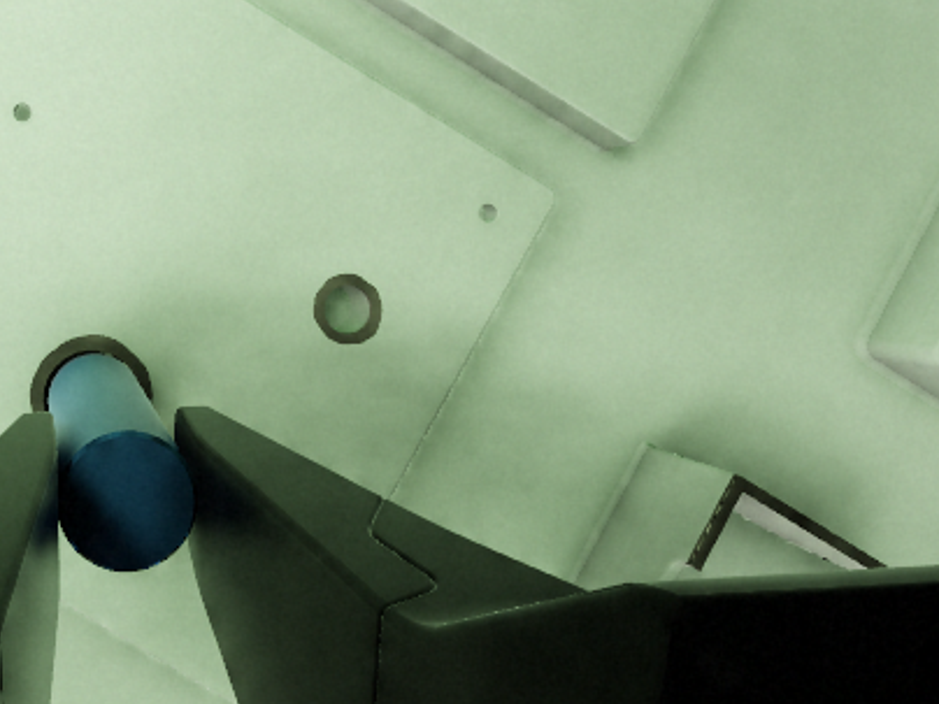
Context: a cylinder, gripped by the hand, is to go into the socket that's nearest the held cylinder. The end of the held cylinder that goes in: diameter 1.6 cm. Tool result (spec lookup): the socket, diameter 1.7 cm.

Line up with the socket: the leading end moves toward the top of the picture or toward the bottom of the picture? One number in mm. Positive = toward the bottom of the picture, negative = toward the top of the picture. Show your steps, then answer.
Leading end at (94, 399), socket at (91, 398)
Gap along the axis ≈ 3.1 mm
Pushed straight in, it lands at (93, 395)
Its miss has a component of 3.0 px toward the top of the picture
Scale that way ≈ 5.7 px/mm
Offset = 3.0 / 5.7 = 0.5 mm
Answer: 0.5
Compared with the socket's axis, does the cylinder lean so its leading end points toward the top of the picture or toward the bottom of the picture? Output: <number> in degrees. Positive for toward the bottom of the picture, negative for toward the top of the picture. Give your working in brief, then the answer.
Leading end at (94, 399)
30 mm back along its center line: (111, 450)
If it were straight, that would be at (112, 442)
The difference has a component of 7.8 px toward the bottom of the picture
At about 7.43 px/mm, that's 7.8 / 7.43 = 1.0 mm
Its back end leans asin(1.0 / 30) = 2° that way, so its leading end points toward the top of the picture
Answer: -2
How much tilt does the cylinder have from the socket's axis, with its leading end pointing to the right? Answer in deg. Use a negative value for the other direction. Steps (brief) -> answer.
Leading end at (94, 399)
30 mm back along its center line: (111, 450)
If it were straight, that would be at (112, 442)
The difference has a component of 1.6 px to the left
At about 7.32 px/mm, that's 1.6 / 7.32 = 0.2 mm
Its back end leans asin(0.2 / 30) = 0° that way
Answer: 0
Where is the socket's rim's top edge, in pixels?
(91, 349)
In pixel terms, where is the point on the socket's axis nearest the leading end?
(92, 402)
